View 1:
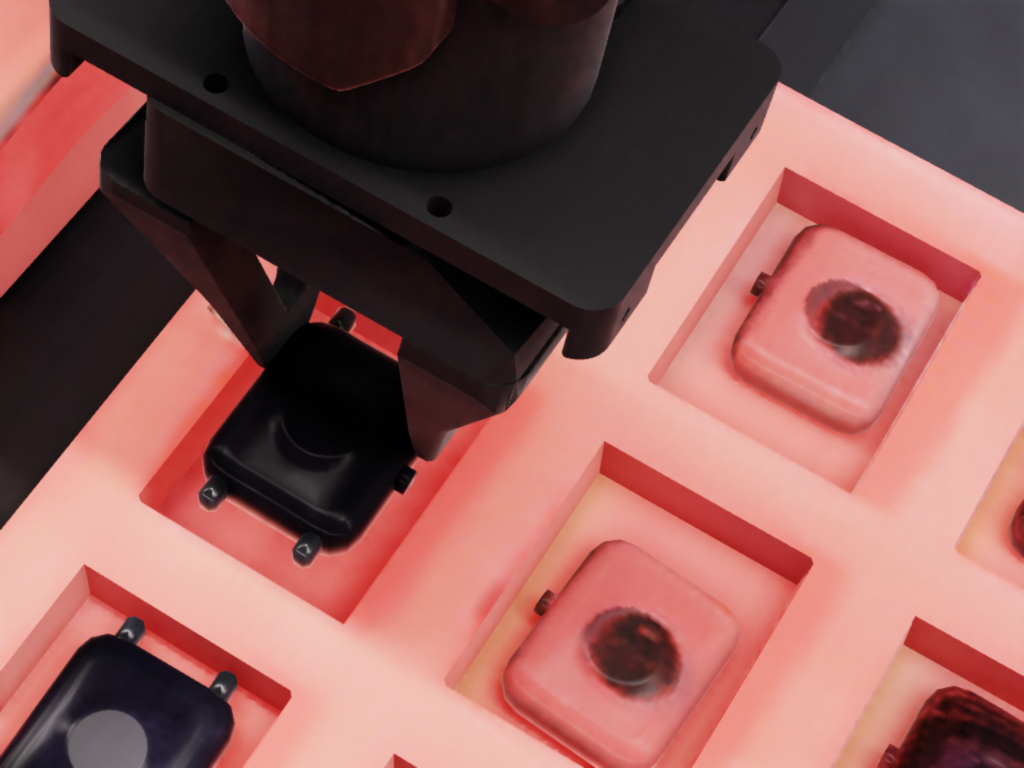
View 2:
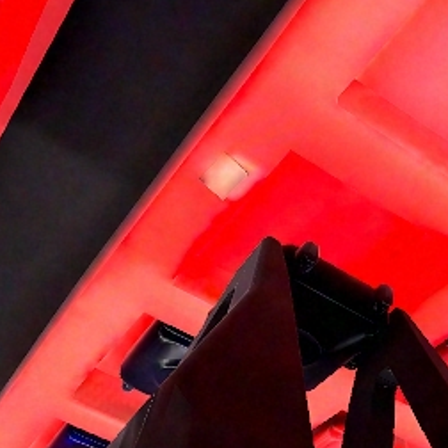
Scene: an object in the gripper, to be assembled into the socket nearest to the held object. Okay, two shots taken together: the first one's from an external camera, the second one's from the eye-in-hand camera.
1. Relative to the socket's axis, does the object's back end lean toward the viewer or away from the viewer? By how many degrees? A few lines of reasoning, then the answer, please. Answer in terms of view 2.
Leading end at (295, 310)
10 mm back along its center line: (289, 343)
If it were straight, that would be at (288, 344)
The difference has a component of 0.6 px toward the viewer
At about 2.56 px/mm, that's 0.6 / 2.56 = 0.2 mm
Its back end leans asin(0.2 / 10) = 1° that way, so its leading end points away from the viewer
=> toward, 1°
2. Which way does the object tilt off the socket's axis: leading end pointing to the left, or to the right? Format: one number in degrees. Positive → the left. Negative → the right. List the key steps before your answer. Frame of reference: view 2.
Leading end at (295, 310)
10 mm back along its center line: (289, 343)
If it were straight, that would be at (288, 344)
The difference has a component of 0.4 px to the right
At about 4.2 px/mm, that's 0.4 / 4.2 = 0.1 mm
Its back end leans asin(0.1 / 10) = 1° that way, so its leading end points to the left
=> 1
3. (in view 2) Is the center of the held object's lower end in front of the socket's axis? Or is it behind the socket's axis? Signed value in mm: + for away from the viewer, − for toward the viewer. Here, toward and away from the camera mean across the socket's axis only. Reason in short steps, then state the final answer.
View 2: leading end at (295, 310), socket at (304, 267)
View 1: leading end at (324, 445), socket at (327, 442)
Let g be the gap along the axis, d the offset away from view 2's camera, and s the offset to the right in view 2
s ≈ 0.1 mm
In view 2 it looks 10.7 mm out along the axis: 0.75 g + 0.66 d = 10.7
In view 1 it looks -0.5 mm out along the axis: 0.43 g - 0.89 d - 0.11 s = -0.5
Solving: g = 9.7 mm, d = 5.2 mm
=> 5.2
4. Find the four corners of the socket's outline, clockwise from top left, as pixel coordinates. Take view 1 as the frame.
(313, 271), (512, 389), (342, 628), (134, 499)
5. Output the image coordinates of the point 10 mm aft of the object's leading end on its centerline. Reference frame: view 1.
(325, 421)
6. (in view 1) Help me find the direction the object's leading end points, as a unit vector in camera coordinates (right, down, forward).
[-0.09, 0.48, 0.88]
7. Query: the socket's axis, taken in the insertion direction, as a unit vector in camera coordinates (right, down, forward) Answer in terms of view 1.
[-0.08, 0.46, 0.89]
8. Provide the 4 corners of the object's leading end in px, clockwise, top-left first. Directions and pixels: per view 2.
(281, 231), (400, 299), (307, 376), (197, 320)
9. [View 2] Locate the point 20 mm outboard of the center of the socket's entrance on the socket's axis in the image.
(290, 332)
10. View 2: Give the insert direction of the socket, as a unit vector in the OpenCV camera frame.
[0.10, -0.56, 0.82]
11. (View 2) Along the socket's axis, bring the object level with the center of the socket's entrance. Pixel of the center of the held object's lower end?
(301, 280)
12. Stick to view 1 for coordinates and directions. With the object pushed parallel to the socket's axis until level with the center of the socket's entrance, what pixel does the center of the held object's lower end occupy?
(324, 466)
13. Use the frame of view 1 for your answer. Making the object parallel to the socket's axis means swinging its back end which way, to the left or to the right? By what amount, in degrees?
left, 1°
